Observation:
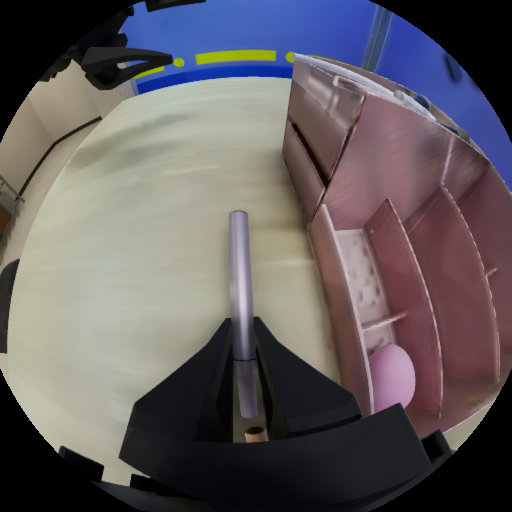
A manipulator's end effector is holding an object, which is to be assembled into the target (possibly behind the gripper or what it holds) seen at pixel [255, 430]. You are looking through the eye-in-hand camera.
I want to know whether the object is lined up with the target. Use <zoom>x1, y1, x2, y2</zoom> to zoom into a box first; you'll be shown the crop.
<zoom>200, 340, 300, 440</zoom>
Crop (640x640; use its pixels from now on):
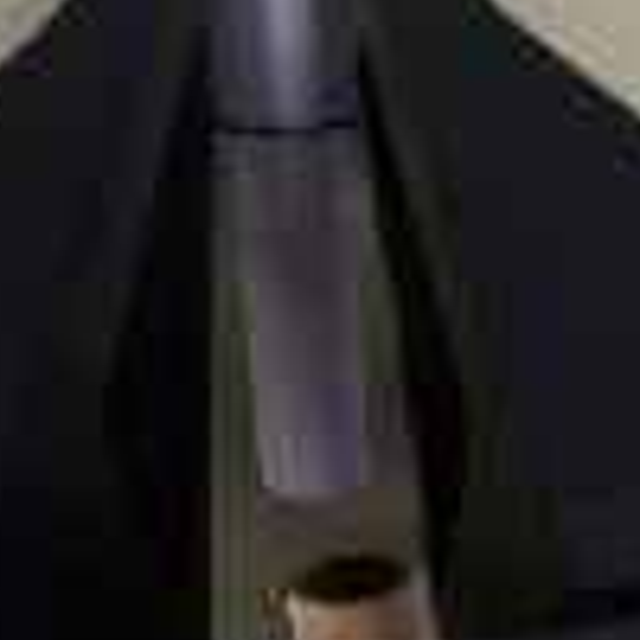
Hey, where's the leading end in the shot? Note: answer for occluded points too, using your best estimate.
(316, 477)
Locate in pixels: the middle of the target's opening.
(354, 577)
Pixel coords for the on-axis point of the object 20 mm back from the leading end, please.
(300, 294)
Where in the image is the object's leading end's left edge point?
(262, 481)
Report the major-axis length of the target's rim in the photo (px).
116
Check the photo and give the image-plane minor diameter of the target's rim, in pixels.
47
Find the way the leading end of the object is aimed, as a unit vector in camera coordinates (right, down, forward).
[0.07, 0.94, -0.34]
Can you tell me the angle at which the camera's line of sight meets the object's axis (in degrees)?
63
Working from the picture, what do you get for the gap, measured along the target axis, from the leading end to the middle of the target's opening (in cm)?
1.4
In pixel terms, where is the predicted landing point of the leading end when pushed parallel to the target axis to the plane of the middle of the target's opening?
(337, 593)
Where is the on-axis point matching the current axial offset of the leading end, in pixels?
(334, 463)
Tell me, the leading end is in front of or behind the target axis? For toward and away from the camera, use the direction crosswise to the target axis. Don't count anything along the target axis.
in front
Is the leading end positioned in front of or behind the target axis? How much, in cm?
0.3 cm in front
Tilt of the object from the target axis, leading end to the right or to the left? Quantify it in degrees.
4° left
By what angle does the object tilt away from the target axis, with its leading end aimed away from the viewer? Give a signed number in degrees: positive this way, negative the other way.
+4
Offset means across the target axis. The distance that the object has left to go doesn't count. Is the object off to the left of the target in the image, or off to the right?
It's off to the left.
